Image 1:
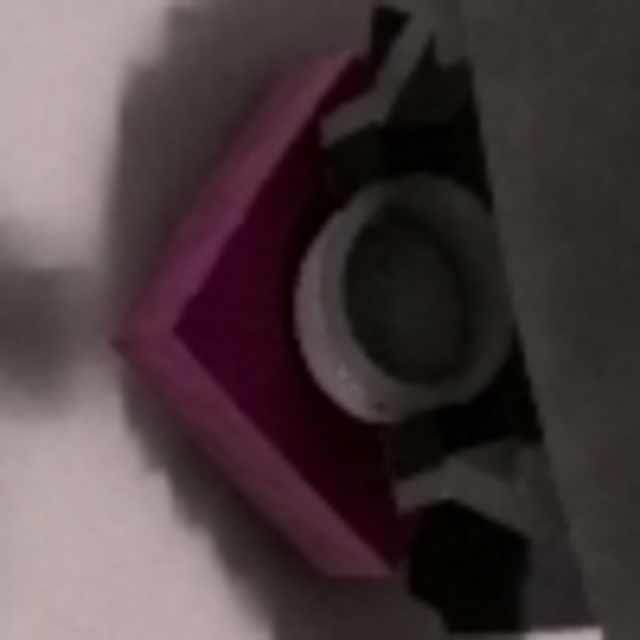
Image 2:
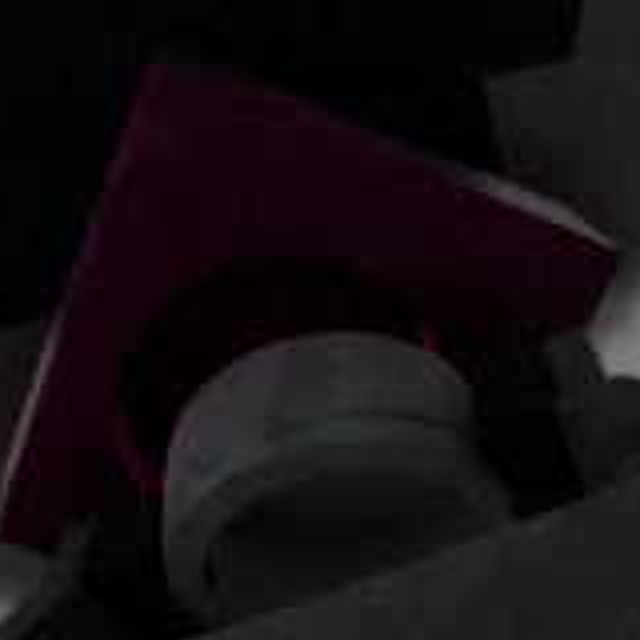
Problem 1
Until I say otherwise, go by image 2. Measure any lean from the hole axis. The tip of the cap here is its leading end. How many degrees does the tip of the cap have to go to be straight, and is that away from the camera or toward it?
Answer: 18.5°, away from the camera
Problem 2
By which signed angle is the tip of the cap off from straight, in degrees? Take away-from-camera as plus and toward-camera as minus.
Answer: -18.5°
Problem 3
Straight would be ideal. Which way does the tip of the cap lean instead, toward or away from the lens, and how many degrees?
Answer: Toward the lens, 18.5°
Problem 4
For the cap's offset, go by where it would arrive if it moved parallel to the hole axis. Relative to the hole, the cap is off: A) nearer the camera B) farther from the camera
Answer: B
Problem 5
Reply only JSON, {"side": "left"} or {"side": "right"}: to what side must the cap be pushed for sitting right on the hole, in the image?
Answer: {"side": "left"}
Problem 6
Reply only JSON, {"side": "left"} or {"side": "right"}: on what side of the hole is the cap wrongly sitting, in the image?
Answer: {"side": "right"}
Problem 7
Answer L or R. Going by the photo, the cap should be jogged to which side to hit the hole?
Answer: L
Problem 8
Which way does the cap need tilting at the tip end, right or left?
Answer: Left
